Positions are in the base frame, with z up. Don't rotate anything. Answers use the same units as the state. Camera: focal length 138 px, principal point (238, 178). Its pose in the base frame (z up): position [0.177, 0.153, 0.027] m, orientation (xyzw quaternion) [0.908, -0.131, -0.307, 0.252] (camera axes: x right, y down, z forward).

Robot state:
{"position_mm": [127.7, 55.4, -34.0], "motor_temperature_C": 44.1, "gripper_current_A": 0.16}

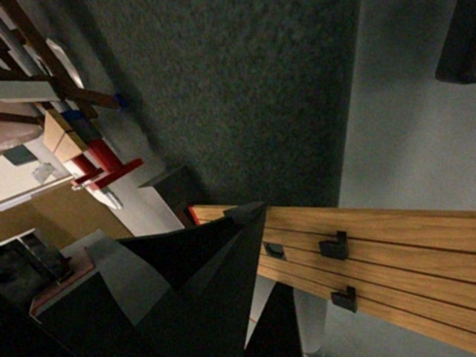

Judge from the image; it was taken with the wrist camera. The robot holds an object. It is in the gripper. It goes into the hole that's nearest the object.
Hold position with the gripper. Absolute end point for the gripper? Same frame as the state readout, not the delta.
[127.7, 55.4, -34.0]
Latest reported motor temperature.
44.1 C
